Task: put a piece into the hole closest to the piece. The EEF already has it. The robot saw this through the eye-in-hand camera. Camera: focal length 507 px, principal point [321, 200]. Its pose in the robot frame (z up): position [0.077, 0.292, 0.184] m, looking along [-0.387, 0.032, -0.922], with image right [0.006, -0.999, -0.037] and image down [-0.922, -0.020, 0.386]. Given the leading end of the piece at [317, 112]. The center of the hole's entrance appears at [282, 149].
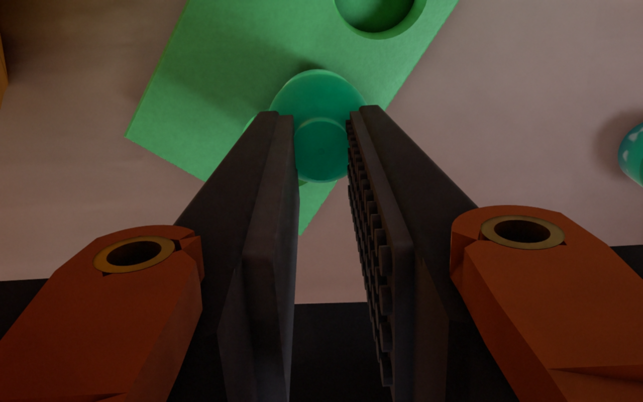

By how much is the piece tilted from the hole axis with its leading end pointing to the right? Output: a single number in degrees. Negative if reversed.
-3
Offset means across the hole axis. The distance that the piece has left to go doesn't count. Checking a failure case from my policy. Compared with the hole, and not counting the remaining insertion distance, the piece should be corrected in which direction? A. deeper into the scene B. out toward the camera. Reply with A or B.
A
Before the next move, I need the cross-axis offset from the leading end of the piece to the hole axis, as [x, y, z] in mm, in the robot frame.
[-14.1, 11.3, 0.0]
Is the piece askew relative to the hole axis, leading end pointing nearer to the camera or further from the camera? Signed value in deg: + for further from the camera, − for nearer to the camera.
+3
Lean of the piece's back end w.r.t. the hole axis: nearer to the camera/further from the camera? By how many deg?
Nearer, 3°
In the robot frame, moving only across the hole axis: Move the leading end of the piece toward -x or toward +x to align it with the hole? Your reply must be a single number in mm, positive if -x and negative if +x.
+14.1
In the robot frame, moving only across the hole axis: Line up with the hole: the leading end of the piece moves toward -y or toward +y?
+y
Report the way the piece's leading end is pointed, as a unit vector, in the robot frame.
[-0.03, 0.06, -1.00]
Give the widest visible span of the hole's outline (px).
86 px
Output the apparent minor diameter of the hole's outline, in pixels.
81 px
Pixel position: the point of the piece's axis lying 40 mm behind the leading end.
[321, 150]
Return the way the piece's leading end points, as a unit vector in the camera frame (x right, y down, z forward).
[-0.03, -0.36, 0.93]
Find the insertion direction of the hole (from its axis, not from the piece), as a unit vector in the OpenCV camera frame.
[0.04, -0.39, 0.92]
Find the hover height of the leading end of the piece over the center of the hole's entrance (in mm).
10.4 mm
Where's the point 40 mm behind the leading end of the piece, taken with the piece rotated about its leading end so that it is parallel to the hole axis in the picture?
[309, 155]
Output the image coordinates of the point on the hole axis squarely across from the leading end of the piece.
[278, 159]
